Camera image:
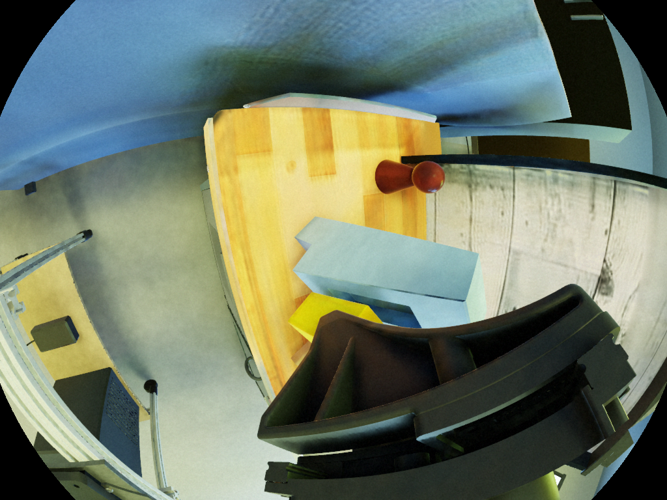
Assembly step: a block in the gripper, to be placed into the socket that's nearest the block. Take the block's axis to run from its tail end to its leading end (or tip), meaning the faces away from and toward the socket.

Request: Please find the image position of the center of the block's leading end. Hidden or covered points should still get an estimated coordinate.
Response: (348, 311)
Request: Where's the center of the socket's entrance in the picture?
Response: (373, 310)
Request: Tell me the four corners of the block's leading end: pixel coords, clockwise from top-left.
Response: (311, 291), (368, 304), (393, 334), (335, 315)
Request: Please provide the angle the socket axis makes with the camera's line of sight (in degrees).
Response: 71.0
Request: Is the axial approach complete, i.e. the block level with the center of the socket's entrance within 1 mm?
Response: No
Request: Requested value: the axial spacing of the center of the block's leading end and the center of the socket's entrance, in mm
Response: 7.4
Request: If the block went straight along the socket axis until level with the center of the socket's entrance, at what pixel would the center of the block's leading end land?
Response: (354, 301)
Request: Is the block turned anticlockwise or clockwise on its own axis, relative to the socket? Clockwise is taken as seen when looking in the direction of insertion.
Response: Anticlockwise
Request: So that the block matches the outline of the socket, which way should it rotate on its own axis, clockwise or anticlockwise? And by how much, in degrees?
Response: 9.9° clockwise
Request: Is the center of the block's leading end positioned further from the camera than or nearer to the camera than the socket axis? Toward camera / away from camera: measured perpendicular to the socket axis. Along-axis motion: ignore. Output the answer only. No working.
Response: Further
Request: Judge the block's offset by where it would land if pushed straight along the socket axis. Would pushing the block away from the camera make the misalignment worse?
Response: Yes
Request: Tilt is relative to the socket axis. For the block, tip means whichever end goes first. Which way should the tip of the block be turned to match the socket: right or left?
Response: Left
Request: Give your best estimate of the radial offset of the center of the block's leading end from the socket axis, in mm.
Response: 14.0
